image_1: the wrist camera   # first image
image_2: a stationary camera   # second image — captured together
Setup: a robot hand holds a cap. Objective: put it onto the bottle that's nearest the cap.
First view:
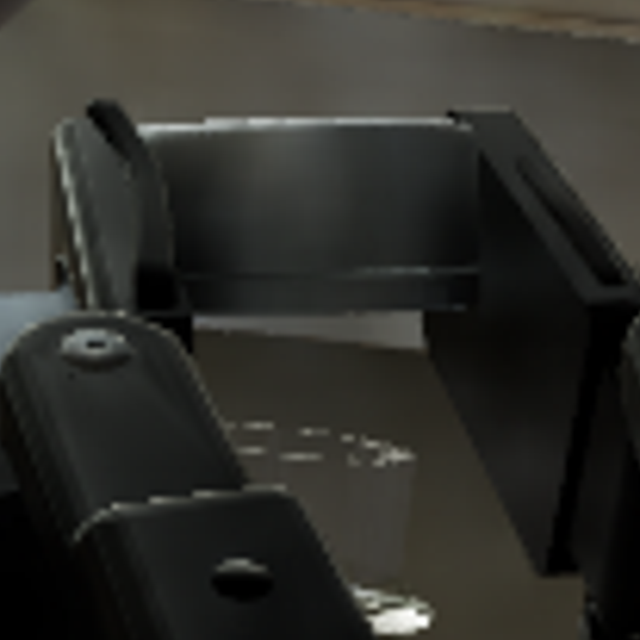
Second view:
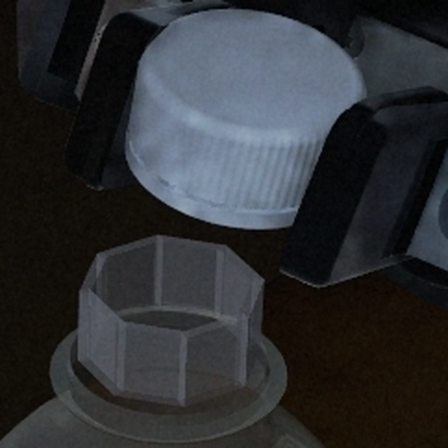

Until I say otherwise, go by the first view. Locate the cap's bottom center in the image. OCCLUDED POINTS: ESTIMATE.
(302, 304)
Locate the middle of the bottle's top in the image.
(281, 440)
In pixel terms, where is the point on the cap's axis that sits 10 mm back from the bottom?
(300, 177)
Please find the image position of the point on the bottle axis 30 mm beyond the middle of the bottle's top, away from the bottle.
(323, 90)
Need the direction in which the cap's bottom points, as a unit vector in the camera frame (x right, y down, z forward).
[0.02, 1.00, 0.00]
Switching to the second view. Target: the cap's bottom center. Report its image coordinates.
(237, 161)
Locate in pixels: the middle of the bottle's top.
(171, 284)
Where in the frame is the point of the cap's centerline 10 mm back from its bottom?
(249, 96)
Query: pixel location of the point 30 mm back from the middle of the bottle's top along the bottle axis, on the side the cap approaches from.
(180, 77)
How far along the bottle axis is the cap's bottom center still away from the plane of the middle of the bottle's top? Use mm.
12 mm
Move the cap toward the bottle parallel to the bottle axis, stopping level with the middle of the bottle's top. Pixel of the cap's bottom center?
(233, 243)
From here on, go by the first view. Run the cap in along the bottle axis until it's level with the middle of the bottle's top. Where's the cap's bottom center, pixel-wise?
(283, 457)
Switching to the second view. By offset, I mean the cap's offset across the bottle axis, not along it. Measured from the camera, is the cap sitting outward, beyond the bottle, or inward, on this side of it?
Outward
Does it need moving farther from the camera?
No.
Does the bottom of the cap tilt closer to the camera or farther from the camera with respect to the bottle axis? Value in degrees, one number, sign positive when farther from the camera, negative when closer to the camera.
+3.9
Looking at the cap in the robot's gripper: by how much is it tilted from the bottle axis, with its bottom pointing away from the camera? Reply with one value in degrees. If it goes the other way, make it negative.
+3.9
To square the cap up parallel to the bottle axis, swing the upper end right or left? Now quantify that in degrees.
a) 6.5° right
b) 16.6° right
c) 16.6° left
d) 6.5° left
d
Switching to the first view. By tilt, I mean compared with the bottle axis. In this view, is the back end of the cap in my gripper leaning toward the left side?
Yes
